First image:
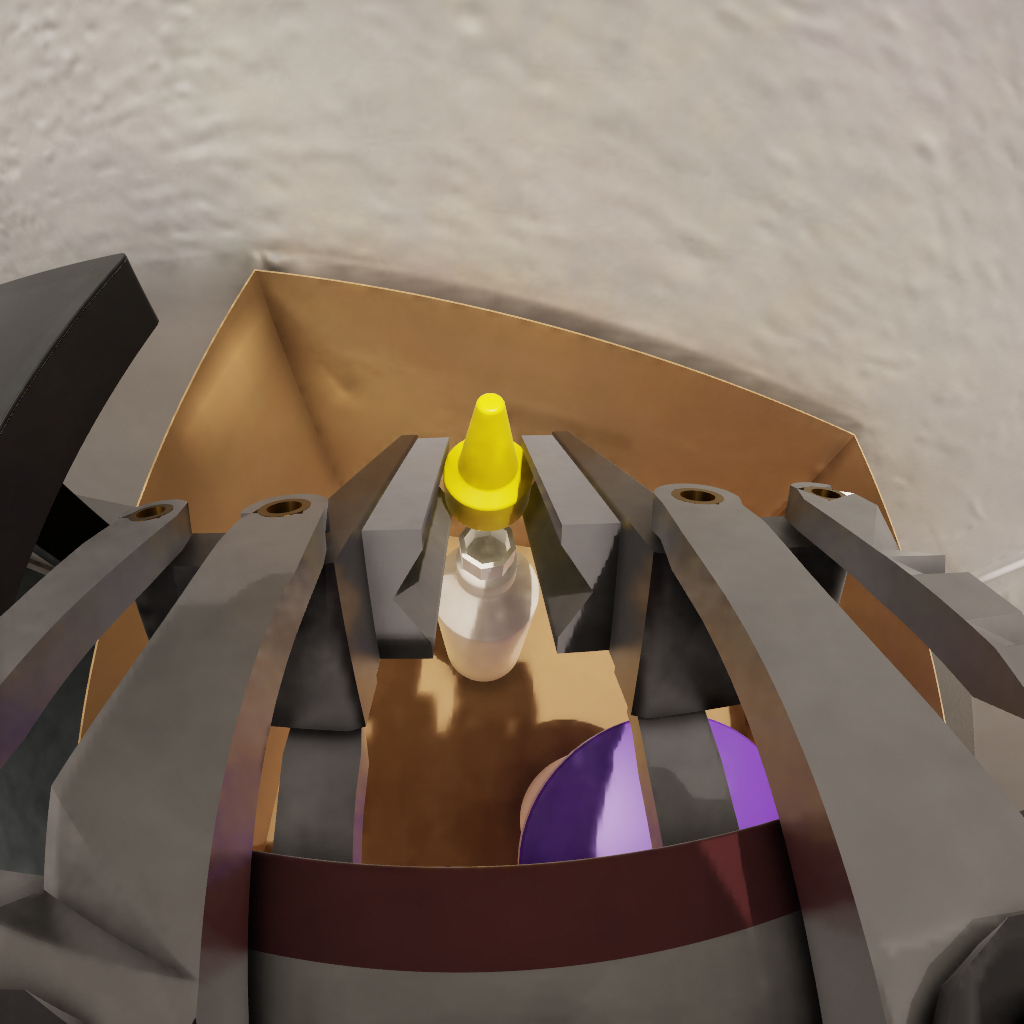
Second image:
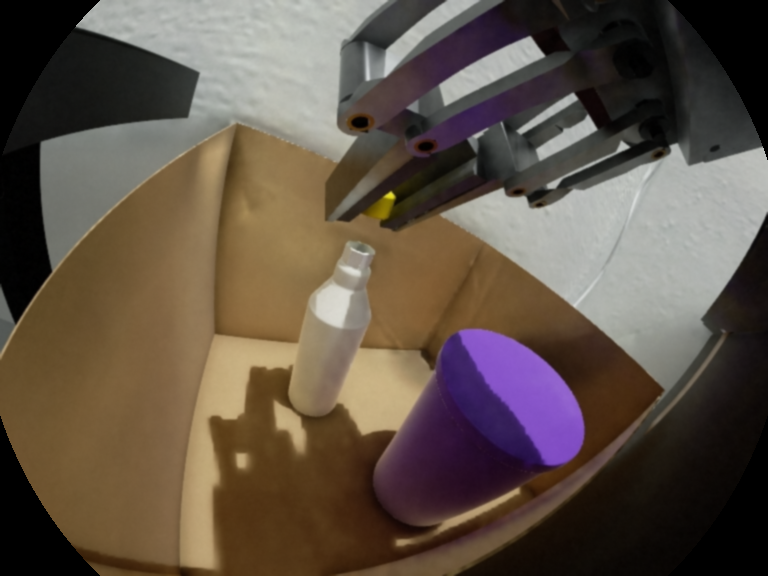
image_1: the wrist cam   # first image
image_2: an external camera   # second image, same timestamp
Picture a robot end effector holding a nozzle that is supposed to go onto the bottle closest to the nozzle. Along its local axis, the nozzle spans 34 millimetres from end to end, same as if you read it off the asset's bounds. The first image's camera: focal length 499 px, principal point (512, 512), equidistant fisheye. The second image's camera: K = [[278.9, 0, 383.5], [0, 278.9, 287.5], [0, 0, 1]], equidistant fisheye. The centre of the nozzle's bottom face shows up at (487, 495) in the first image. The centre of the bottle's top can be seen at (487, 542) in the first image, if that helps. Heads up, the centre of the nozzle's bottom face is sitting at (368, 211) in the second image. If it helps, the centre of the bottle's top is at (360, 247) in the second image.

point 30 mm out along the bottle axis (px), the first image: (489, 483)
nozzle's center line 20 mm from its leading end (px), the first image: (488, 446)
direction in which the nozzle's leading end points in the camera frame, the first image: [-0.06, 0.47, 0.88]
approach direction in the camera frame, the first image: [-0.06, 0.47, 0.88]
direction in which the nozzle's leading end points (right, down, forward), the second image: [-0.35, 0.82, 0.46]
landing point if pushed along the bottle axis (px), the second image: (357, 243)
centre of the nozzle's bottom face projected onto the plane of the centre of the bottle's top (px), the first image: (486, 527)
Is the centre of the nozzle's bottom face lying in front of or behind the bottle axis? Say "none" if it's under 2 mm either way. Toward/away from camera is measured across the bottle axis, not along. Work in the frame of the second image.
behind
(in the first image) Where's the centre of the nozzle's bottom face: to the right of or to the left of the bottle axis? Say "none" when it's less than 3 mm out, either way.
none
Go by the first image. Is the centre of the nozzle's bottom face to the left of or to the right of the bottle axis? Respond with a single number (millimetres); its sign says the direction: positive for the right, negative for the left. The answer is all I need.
-0.4
